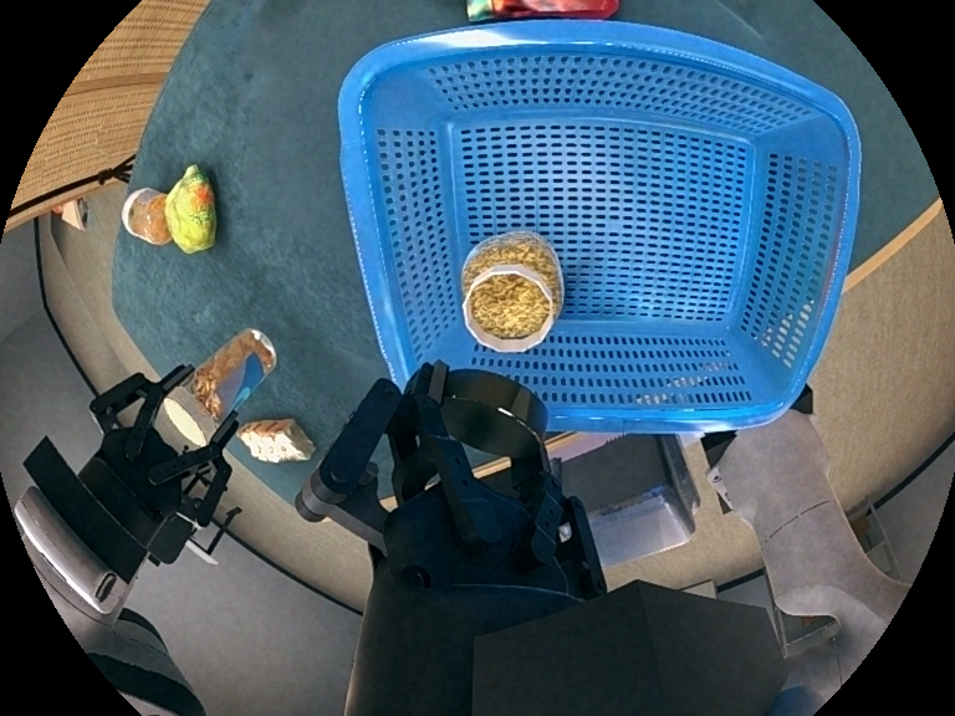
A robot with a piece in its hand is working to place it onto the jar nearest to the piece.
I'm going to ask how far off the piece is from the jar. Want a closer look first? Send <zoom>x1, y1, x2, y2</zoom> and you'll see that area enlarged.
<zoom>360, 240, 670, 550</zoom>
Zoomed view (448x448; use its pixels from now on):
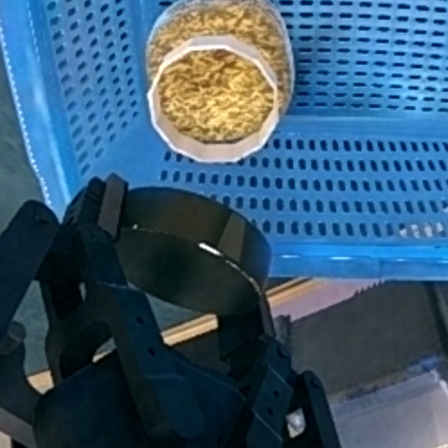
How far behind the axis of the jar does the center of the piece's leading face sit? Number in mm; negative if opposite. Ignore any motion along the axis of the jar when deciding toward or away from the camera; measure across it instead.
30
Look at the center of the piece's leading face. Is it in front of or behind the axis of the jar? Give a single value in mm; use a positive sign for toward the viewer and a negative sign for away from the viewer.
-30
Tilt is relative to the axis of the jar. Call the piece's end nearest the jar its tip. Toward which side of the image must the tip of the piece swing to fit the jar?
Left
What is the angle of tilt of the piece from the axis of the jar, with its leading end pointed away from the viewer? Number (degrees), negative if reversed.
-22
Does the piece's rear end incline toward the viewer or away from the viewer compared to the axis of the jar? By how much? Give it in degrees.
22° away
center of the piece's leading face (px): (192, 237)
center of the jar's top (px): (213, 107)
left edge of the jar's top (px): (148, 95)
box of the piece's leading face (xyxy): [114, 184, 273, 279]
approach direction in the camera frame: [0.16, -0.54, 0.83]
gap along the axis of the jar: 51 mm
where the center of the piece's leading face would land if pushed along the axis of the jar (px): (205, 166)
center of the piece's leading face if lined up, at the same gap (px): (200, 170)
